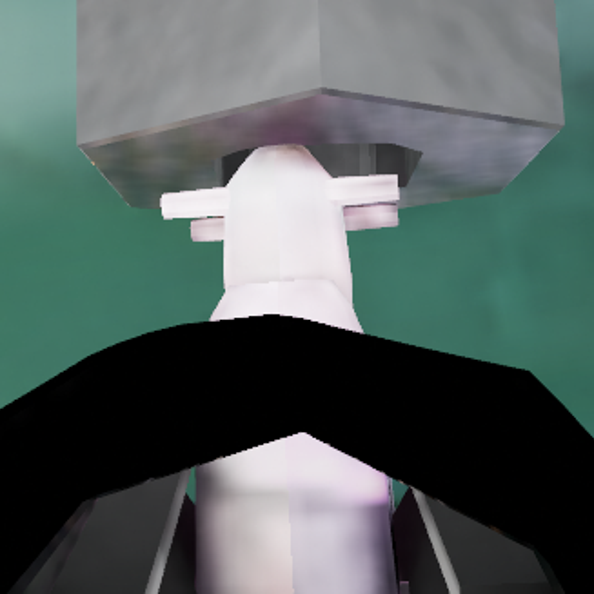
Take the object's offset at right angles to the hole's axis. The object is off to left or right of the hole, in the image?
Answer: Left
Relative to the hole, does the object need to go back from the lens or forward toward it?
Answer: Back from the lens, 19.4 mm.
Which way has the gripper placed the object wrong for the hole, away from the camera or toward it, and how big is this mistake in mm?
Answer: Toward the camera, 19.4 mm.
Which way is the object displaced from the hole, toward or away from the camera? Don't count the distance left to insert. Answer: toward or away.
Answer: toward
